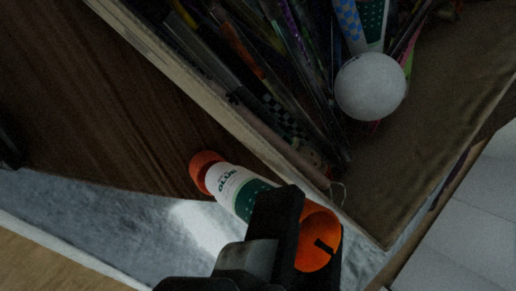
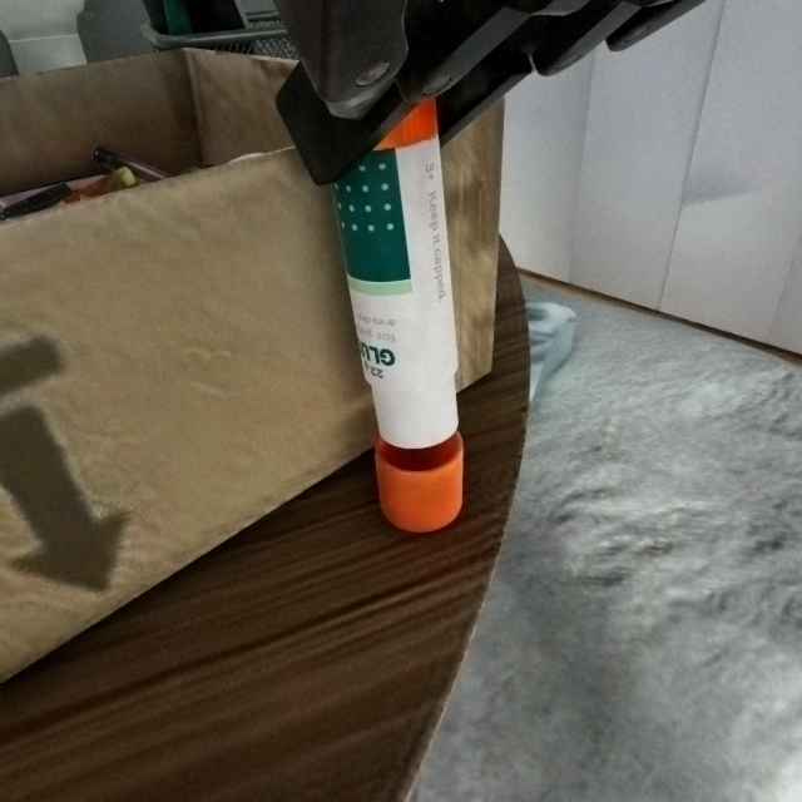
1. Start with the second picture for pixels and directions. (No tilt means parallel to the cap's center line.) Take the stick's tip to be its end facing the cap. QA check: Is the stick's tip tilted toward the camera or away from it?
The tip is tilted 5° toward the camera.
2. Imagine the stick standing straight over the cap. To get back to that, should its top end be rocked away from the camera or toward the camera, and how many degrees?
Toward the camera, 5 degrees.
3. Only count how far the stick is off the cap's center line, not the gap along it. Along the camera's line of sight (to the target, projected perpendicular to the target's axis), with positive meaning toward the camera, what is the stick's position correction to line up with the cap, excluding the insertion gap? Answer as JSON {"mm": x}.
{"mm": 3}
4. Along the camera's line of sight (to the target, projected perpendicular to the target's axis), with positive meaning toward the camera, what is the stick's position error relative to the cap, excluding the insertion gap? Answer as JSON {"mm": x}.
{"mm": -3}
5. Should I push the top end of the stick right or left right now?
Right
